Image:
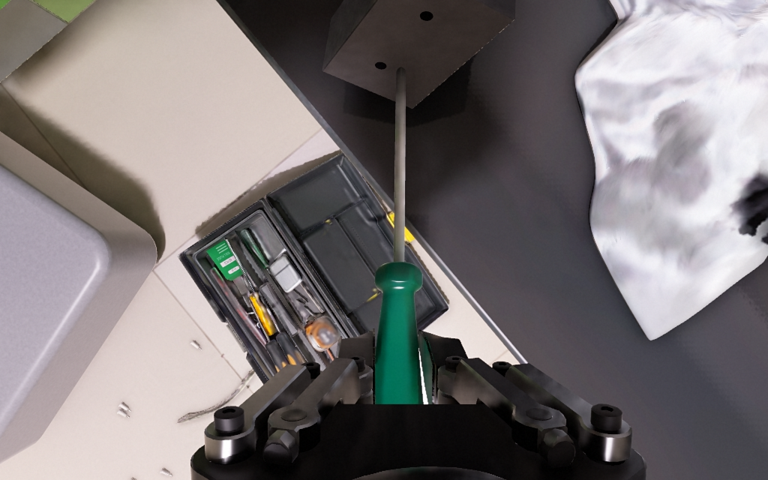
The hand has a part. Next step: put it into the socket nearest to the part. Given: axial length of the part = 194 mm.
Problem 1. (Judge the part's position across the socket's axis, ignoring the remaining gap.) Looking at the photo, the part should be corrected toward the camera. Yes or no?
No

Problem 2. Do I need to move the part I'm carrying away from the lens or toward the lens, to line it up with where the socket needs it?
I need to move it away from the lens.

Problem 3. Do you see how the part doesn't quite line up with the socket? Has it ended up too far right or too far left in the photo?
It's ended up too far right.

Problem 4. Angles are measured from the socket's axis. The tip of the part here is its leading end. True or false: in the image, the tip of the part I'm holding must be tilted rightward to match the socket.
True

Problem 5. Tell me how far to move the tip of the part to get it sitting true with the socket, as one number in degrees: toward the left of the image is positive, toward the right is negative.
-5°
